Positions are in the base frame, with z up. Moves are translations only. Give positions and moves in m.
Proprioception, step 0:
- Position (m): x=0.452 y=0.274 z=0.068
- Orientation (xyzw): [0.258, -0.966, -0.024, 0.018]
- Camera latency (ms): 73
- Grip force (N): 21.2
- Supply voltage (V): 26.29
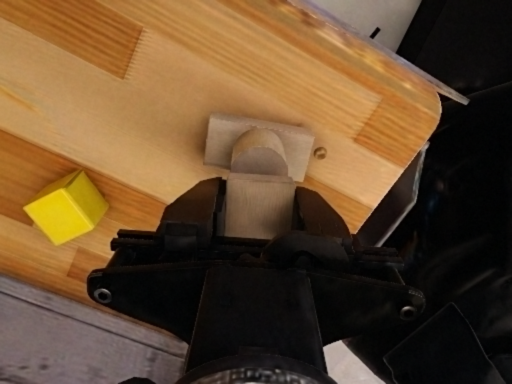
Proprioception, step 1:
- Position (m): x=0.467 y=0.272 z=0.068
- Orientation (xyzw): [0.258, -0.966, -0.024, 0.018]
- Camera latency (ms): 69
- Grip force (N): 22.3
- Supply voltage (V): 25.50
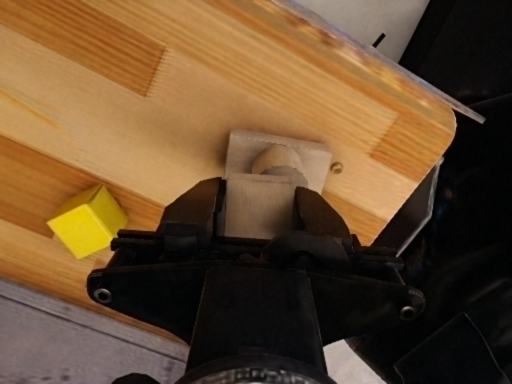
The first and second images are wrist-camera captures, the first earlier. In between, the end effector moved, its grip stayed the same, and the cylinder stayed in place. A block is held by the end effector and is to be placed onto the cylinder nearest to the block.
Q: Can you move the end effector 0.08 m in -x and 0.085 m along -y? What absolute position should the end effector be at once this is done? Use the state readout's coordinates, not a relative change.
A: x=0.387 y=0.187 z=0.068
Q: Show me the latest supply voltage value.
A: 25.50 V
